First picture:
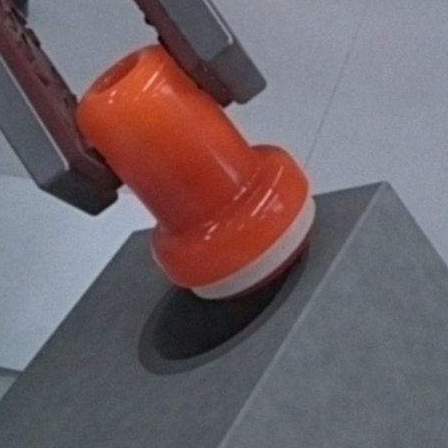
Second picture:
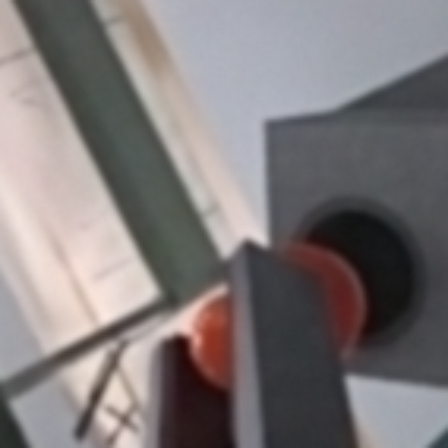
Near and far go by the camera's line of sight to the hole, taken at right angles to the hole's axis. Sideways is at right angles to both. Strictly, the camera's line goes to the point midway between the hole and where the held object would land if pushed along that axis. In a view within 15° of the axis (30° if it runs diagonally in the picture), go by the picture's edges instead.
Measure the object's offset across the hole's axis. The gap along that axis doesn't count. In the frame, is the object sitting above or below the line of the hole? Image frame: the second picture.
Below
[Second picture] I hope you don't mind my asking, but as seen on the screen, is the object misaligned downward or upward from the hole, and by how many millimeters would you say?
Downward, 1.6 mm
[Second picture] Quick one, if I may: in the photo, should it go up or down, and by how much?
Up, 1.6 mm
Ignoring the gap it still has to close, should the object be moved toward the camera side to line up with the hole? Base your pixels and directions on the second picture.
Yes
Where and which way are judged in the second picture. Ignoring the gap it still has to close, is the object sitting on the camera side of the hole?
No
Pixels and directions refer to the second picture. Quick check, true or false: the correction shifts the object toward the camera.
True
